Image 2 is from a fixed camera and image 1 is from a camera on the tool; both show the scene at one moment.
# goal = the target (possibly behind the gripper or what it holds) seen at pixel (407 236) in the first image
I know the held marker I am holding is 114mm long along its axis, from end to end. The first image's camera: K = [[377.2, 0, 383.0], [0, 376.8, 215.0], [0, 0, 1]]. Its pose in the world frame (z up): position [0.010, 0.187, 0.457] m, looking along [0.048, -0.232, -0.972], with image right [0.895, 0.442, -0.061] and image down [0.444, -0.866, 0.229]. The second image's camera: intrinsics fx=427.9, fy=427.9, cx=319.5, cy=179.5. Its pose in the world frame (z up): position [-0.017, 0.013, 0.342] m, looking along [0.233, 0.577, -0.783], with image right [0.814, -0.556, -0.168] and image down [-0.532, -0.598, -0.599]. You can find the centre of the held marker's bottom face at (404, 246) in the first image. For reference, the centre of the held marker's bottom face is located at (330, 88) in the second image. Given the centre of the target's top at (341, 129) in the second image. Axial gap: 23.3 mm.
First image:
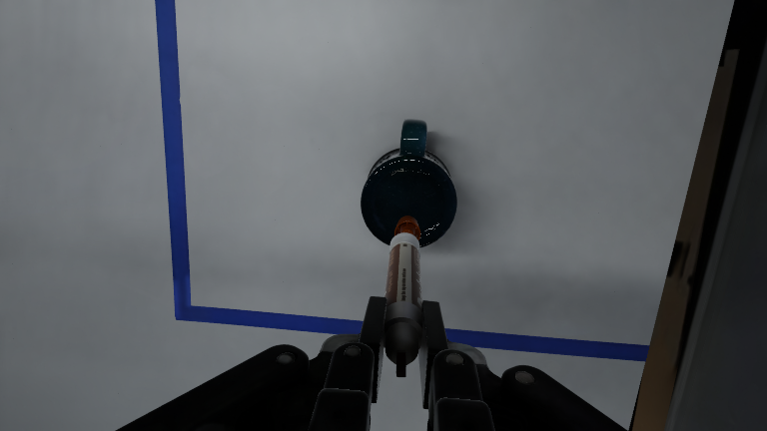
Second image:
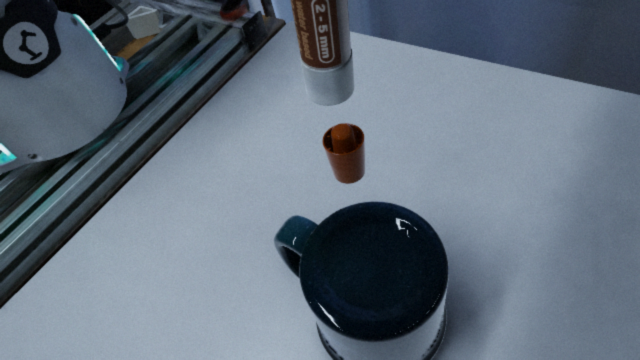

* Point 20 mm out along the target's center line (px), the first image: (407, 245)
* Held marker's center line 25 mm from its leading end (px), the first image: (404, 263)
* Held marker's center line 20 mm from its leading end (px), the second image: (324, 44)
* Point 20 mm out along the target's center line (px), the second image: (334, 93)
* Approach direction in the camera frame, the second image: [0.17, 0.60, 0.78]
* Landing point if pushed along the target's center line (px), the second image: (338, 132)
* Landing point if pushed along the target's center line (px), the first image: (405, 235)
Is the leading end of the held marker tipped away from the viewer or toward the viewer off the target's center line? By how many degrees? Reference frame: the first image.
3.7° toward
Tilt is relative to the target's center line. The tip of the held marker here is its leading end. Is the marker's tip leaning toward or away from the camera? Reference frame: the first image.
It's leaning toward the camera.
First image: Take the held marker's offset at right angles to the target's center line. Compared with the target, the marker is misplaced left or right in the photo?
Left
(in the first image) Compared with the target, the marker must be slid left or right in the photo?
Right
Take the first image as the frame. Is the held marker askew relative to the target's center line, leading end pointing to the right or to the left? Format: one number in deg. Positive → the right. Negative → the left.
0.2
